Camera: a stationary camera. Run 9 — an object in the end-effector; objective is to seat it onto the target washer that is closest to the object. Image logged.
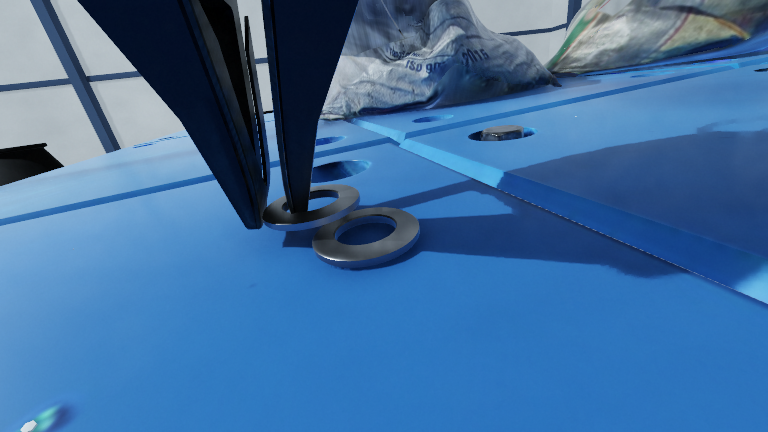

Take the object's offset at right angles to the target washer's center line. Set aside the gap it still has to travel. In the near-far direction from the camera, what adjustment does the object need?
Move it nearer the camera.
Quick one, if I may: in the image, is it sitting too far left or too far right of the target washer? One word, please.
left
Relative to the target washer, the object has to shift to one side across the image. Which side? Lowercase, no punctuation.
right
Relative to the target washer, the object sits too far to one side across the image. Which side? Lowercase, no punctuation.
left
